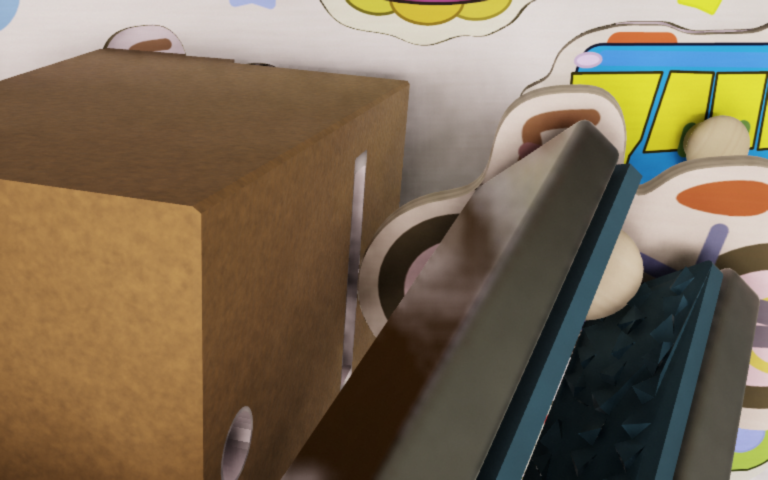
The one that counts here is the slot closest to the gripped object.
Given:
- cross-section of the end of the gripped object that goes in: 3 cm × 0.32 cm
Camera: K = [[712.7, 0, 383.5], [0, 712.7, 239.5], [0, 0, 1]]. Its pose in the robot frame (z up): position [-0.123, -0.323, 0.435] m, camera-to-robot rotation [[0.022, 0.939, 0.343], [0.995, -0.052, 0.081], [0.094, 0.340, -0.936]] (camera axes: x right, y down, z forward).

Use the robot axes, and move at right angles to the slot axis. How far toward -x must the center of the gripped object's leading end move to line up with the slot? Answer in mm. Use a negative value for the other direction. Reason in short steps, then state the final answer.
Move toward the bottom of the picture ≈ 0.3 mm, along [0.90, -0.21, 0.38]
Move further from the camera ≈ 1.8 mm, along [0.42, 0.23, -0.88]
x: 0.3 × 0.9 + 1.8 × 0.42 = 1.0 mm
Answer: -1.0
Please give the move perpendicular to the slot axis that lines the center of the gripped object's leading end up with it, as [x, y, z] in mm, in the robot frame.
[1.0, 0.4, -1.4]
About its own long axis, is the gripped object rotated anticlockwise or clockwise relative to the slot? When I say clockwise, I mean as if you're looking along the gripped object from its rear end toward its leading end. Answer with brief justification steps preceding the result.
Across its leading end, its midline runs from (357, 314) to (361, 237)
Matched to the slot, that would run from (355, 317) to (363, 234)
So it's rolled about 9° anticlockwise
Answer: anticlockwise
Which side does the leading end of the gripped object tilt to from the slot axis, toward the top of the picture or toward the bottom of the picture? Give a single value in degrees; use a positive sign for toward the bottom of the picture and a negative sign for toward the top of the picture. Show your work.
Leading end at (359, 276)
50 mm back along its center line: (718, 337)
If it were straight, that would be at (721, 332)
The difference has a component of 5.7 px toward the bottom of the picture
At about 7.45 px/mm, that's 5.7 / 7.45 = 0.8 mm
Its rear end leans asin(0.8 / 50) = 1° that way, so its leading end points toward the top of the picture
Answer: -1
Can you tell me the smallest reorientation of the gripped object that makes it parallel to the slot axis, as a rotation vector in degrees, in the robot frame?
[0, 0, 1]
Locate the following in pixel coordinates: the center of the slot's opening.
(353, 278)
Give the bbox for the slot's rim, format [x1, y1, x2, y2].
[341, 163, 365, 387]
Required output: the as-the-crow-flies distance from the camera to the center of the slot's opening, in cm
10.6 cm
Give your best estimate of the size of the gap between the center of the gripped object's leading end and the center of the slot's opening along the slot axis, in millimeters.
1.3 mm
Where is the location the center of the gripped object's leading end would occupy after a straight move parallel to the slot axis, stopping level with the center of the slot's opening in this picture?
(351, 275)
